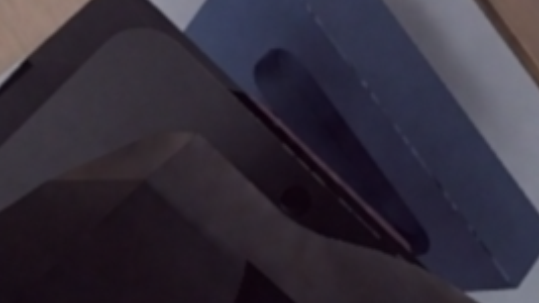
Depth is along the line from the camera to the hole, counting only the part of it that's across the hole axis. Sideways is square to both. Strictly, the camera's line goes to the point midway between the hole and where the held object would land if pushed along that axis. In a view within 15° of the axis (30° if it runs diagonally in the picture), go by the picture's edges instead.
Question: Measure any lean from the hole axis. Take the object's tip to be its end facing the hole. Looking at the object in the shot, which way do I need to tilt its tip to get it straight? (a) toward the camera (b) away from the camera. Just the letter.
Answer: b

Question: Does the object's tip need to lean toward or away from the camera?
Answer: It needs to lean away from the camera.

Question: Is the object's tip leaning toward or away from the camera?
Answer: It's leaning toward the camera.

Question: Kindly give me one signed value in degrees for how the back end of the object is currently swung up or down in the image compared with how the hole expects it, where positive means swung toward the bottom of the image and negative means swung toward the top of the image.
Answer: +10°

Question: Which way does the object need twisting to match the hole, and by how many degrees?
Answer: Clockwise, 2°
